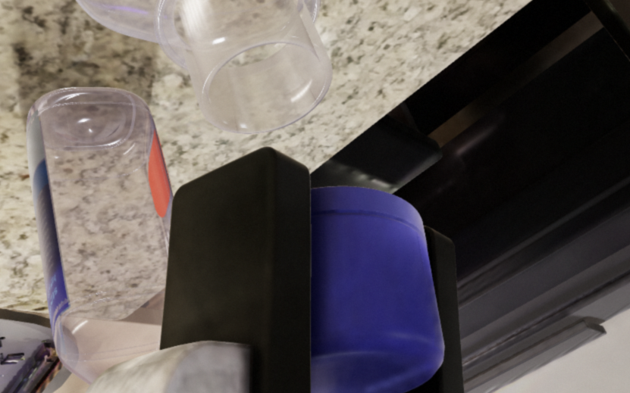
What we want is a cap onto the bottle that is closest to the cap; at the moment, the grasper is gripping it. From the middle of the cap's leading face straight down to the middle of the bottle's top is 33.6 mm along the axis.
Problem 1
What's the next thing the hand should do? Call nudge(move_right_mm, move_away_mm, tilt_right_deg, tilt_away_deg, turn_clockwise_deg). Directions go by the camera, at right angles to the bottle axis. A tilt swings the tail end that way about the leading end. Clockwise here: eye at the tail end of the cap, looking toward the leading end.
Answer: nudge(-0.5, 1.5, 12, 2, 0)
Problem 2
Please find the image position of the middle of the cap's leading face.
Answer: (326, 238)
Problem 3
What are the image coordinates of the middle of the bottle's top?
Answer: (266, 89)
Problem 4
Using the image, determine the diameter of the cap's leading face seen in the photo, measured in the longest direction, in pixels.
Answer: 196 px
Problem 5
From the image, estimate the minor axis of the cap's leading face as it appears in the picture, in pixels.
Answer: 94 px
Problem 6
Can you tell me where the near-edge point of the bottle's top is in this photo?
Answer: (249, 41)
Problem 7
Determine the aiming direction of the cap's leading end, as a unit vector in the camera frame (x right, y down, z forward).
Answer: [-0.11, -0.86, 0.49]
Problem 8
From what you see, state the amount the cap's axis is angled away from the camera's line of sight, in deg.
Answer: 61°
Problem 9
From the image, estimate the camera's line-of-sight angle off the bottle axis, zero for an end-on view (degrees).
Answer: 50°
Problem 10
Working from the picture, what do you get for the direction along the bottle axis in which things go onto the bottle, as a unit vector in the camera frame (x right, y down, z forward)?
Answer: [-0.32, -0.83, 0.46]
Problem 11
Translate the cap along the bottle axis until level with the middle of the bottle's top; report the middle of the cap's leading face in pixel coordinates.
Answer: (267, 82)
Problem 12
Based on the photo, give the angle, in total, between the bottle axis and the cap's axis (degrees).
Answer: 12°
